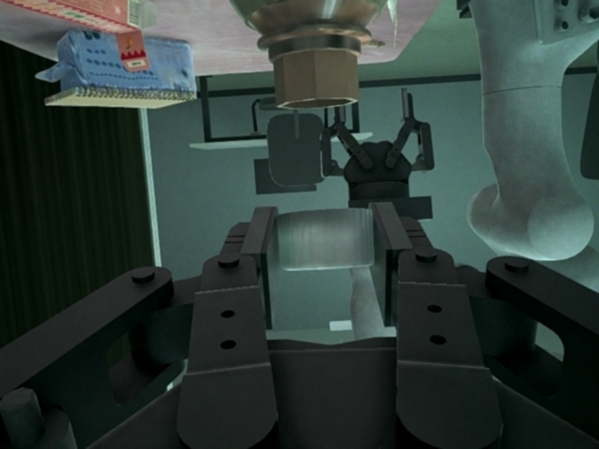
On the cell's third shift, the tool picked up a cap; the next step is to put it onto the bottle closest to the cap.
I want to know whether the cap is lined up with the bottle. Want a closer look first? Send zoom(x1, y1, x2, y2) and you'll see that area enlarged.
zoom(170, 70, 430, 330)
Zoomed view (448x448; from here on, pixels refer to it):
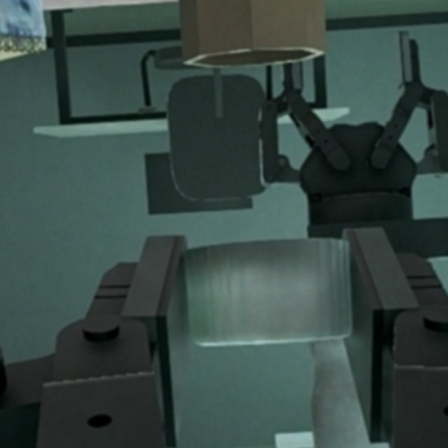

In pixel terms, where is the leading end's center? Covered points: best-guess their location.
[266, 246]

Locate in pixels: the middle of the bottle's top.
[254, 58]

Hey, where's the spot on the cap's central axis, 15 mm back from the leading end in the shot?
[271, 332]

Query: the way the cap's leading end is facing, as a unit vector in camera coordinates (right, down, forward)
[-0.05, -1.00, 0.06]

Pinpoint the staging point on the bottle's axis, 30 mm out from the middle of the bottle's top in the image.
[265, 239]

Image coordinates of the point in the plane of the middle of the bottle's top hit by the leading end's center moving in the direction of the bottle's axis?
[256, 61]

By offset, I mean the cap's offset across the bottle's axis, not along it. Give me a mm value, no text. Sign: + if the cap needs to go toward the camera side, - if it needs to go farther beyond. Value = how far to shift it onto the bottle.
5.0

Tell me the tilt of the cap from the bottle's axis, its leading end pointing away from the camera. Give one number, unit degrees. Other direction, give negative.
10
